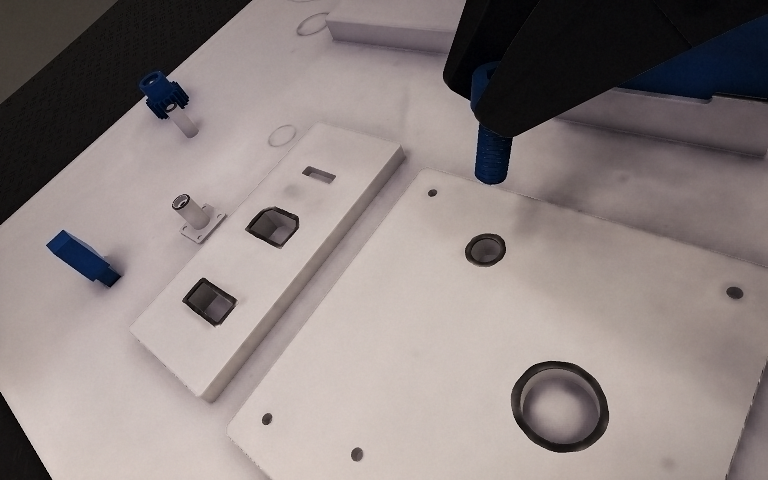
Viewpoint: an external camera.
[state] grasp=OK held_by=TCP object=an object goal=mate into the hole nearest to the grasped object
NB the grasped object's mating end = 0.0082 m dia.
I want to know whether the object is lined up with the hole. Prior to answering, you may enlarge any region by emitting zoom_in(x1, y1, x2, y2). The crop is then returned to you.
zoom_in(380, 70, 610, 300)
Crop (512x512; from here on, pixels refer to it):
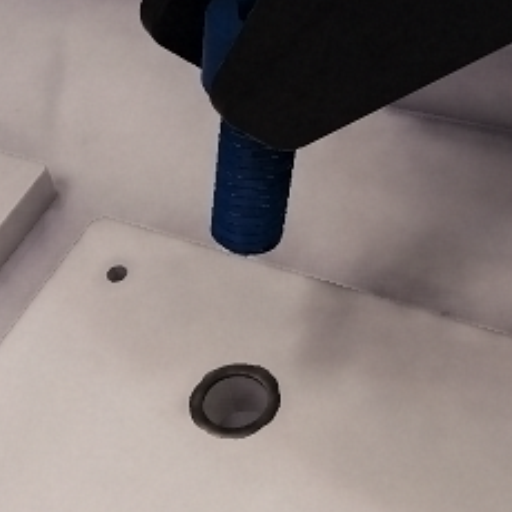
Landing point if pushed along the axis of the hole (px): [276, 380]
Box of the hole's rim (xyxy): [202, 373, 267, 428]
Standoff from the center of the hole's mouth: 0.030 m
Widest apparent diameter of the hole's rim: 66 px
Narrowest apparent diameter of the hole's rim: 53 px
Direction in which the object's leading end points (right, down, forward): [0.08, 0.67, 0.74]

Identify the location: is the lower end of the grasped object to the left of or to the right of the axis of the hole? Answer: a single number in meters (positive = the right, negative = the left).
0.006

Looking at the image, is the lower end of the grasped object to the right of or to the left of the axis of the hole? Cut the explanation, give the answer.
Right
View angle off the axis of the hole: 34 degrees

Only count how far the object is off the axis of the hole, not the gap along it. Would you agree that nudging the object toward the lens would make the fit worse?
No
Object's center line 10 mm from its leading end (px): [254, 162]

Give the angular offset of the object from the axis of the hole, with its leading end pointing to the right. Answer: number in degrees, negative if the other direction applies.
-14

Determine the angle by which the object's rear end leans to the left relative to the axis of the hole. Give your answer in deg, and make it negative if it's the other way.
-14

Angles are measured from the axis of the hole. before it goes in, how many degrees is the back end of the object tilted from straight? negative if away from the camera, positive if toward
-5°

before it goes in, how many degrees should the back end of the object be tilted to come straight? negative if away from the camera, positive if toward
+5°
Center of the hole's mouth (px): [234, 400]
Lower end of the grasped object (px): [246, 233]
